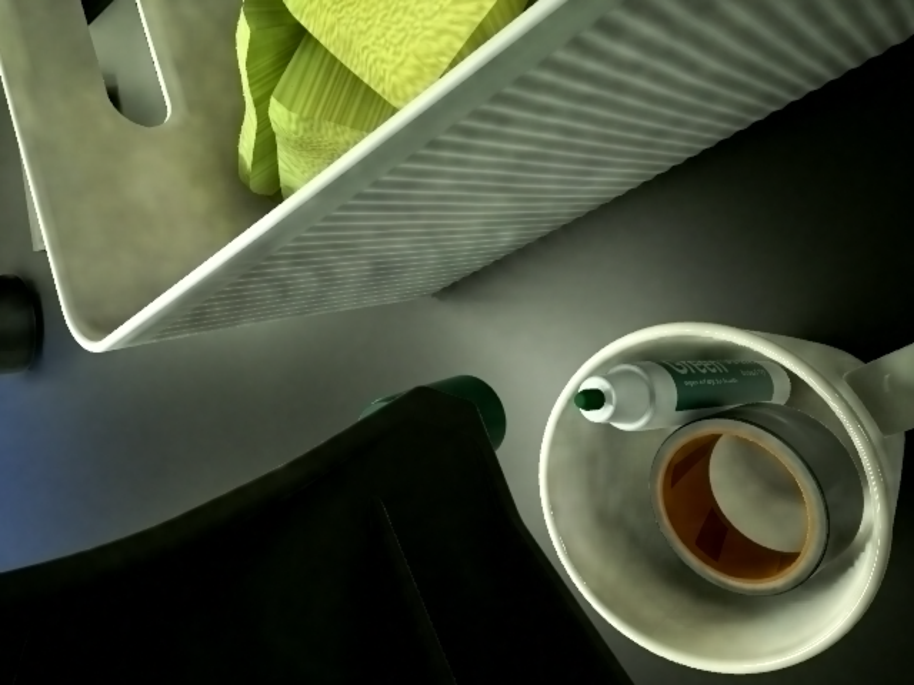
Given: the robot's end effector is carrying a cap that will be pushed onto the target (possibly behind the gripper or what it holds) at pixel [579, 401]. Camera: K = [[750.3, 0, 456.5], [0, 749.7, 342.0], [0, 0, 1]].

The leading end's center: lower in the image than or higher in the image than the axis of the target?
higher
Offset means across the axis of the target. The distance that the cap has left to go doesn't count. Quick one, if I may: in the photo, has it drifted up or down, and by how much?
Up, 2 mm
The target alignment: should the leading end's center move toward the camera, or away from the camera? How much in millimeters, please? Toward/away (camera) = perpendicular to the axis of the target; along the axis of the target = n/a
toward, 4 mm
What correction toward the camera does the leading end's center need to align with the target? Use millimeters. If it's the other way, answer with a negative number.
4
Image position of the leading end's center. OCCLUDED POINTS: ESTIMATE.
(471, 416)
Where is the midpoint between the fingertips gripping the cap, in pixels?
(411, 433)
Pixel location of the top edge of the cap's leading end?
(457, 374)
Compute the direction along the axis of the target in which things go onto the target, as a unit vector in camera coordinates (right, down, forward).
[0.62, -0.07, 0.78]
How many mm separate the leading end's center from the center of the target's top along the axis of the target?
35 mm
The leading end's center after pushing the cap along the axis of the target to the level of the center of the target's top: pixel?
(562, 394)
